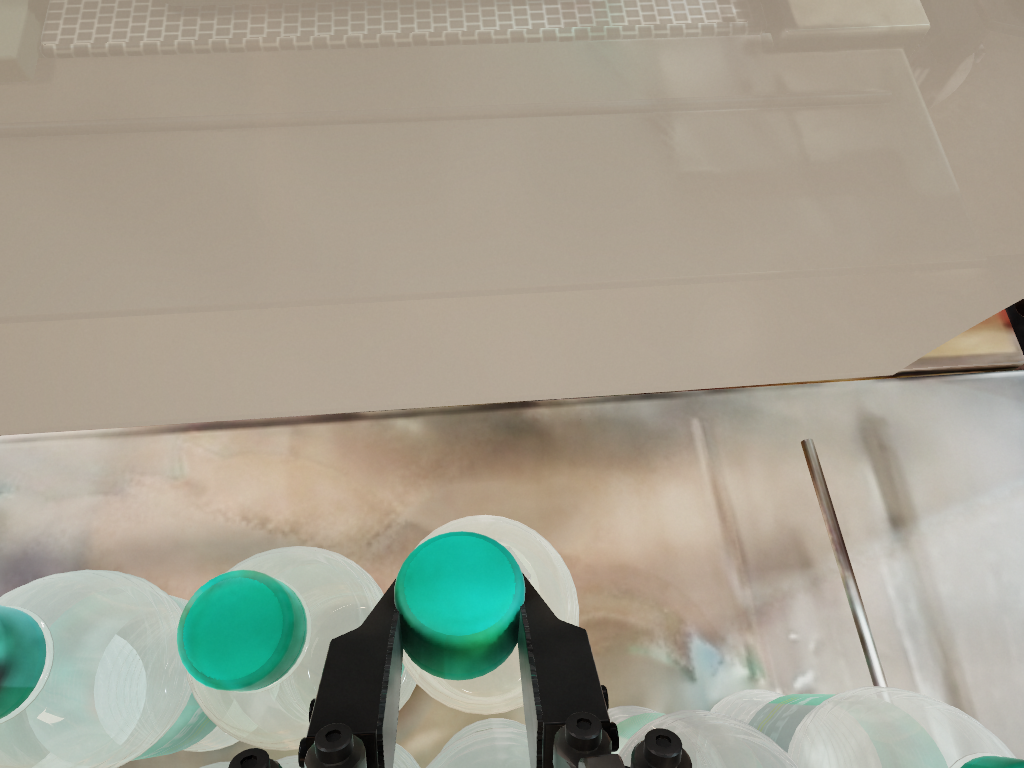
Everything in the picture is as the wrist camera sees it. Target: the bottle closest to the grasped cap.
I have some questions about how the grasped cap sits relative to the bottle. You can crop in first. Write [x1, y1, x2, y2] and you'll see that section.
[330, 488, 610, 768]
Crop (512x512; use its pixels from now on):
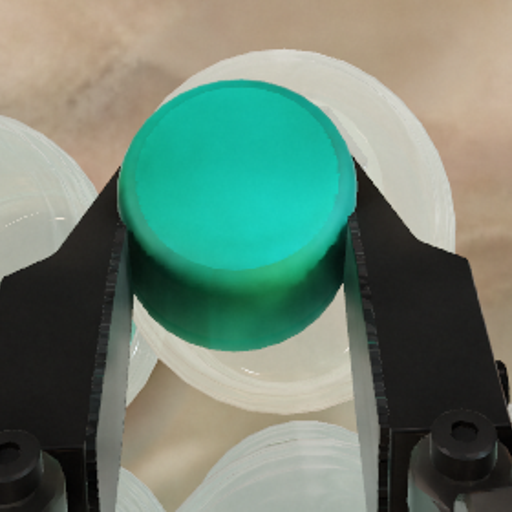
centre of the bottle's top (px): (285, 180)
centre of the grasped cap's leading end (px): (237, 240)
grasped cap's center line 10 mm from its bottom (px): (237, 204)
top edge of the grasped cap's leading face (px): (241, 140)
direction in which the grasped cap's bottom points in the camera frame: [-0.05, 0.71, 0.71]
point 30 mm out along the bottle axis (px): (287, 148)
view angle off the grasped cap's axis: 27°
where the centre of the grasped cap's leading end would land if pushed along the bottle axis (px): (240, 250)
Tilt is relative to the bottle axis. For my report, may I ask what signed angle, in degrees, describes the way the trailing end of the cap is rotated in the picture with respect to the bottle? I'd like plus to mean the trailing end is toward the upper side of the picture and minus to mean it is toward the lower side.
+22°
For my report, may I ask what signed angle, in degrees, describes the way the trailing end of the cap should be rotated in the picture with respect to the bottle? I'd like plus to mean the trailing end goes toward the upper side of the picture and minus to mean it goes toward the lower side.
-22°
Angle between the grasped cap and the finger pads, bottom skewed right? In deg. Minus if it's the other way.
-1
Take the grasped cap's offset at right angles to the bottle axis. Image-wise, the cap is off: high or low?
Low
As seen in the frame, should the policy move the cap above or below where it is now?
Above
